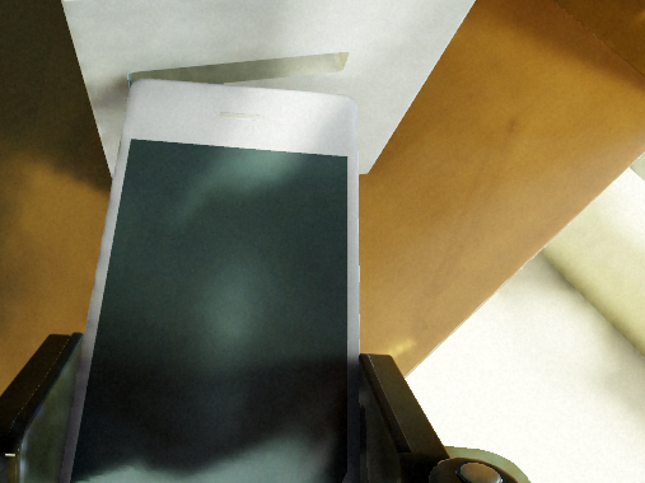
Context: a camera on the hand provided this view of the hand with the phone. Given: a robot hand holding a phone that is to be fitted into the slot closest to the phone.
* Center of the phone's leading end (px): [245, 91]
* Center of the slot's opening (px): [239, 72]
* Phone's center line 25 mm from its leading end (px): [236, 191]
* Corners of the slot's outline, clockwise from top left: [126, 72], [350, 51], [342, 71], [130, 92]
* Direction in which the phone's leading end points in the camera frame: [0.08, -0.88, 0.46]
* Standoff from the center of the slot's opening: 0.71 cm
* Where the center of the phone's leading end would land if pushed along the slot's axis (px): [240, 66]
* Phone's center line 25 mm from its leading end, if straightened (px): [263, 191]

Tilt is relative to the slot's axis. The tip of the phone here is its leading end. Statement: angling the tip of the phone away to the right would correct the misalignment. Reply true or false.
false

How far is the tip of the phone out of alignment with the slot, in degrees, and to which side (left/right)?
13 degrees, right

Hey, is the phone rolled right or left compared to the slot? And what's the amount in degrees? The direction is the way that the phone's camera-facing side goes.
1 degree left

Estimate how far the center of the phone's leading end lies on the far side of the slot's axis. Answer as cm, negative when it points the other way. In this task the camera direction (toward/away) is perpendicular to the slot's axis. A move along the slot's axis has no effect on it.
-0.25

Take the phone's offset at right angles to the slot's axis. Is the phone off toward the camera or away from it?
toward
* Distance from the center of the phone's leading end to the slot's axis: 0.25 cm
